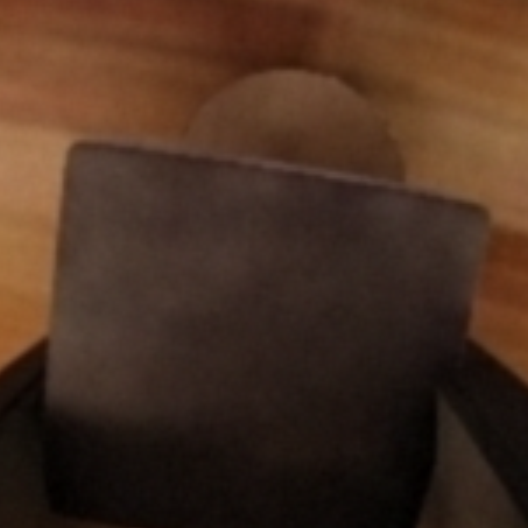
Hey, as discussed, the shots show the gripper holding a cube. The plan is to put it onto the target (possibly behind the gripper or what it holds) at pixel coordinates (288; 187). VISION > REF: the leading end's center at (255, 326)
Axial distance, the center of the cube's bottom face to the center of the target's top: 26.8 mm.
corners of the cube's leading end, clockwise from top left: (112, 137), (449, 191), (381, 492), (82, 444)
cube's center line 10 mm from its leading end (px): (249, 365)
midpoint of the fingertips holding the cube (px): (240, 309)
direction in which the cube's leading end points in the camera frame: [0.05, -0.23, 0.97]
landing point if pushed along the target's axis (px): (268, 250)
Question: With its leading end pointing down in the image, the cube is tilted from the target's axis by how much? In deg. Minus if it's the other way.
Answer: 5
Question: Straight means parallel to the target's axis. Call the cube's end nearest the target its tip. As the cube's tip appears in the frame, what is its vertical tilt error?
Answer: Tip tilted down
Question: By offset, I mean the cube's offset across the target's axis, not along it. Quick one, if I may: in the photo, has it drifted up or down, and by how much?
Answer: Down, 8 mm
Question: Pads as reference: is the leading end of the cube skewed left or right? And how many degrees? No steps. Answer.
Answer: 1° right
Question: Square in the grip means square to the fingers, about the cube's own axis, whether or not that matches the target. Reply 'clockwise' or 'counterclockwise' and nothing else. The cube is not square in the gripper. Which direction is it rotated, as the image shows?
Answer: clockwise
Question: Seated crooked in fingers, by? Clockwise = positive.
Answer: +13°
